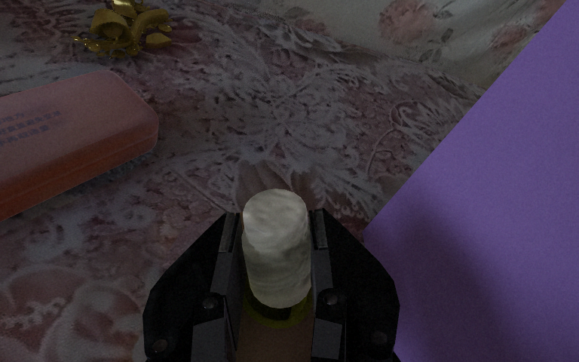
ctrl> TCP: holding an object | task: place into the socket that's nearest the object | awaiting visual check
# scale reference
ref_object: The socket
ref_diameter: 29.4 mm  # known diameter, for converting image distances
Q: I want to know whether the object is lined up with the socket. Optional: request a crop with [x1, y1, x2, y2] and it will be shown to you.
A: [170, 140, 380, 350]
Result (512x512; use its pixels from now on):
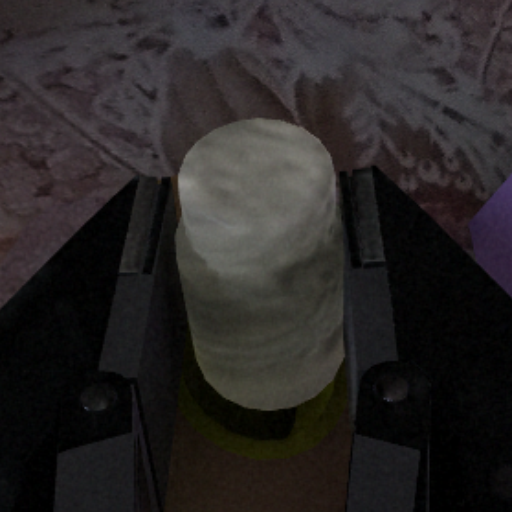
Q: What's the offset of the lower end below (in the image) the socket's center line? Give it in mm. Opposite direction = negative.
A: +0.3
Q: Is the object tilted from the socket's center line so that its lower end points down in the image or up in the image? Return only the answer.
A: Down
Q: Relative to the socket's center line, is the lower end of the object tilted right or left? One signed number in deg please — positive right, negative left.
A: +24
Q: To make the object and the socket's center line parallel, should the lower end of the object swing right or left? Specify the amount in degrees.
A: 24° left
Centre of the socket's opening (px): (258, 353)
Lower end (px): (271, 344)
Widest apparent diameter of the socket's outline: 172 px
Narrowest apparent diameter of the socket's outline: 149 px
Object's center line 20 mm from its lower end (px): (265, 273)
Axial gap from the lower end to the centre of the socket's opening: 5.2 mm
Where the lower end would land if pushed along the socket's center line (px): (260, 355)
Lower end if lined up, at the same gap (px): (269, 342)
